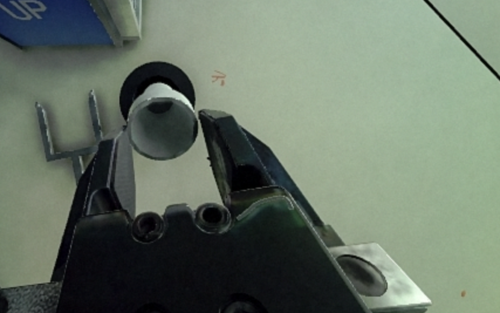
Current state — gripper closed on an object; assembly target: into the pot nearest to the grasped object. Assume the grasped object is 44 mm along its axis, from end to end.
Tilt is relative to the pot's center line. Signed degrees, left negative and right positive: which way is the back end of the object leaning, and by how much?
+4°
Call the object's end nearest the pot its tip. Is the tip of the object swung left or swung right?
It's swung left.
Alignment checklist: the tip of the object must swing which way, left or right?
right
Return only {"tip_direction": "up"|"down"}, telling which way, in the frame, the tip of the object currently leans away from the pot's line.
{"tip_direction": "up"}
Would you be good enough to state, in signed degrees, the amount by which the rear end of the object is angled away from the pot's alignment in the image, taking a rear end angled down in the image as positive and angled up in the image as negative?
+27°
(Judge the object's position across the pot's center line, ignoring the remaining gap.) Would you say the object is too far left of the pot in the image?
No
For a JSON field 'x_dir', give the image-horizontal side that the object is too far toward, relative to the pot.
right
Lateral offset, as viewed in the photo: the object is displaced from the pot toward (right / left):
Right
